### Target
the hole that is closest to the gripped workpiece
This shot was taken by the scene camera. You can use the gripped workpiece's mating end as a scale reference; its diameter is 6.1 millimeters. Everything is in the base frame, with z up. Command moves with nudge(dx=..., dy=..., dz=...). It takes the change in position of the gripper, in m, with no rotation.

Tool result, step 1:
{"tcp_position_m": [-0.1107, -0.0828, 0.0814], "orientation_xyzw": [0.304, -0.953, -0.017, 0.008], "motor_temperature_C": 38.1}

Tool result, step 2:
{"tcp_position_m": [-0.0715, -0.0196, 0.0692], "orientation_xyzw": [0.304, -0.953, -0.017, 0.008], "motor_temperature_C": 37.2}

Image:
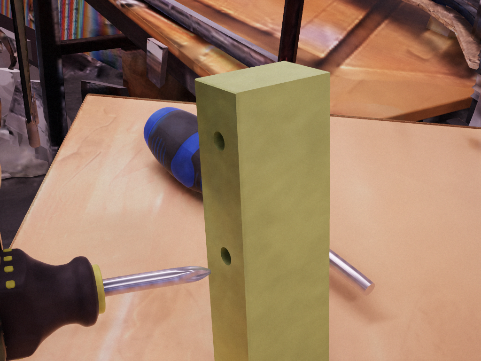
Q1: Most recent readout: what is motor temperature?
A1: 37.2 C
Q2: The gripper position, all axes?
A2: [-0.0715, -0.0196, 0.0692]
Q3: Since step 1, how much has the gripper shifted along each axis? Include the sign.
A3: [0.0392, 0.0632, -0.0122]
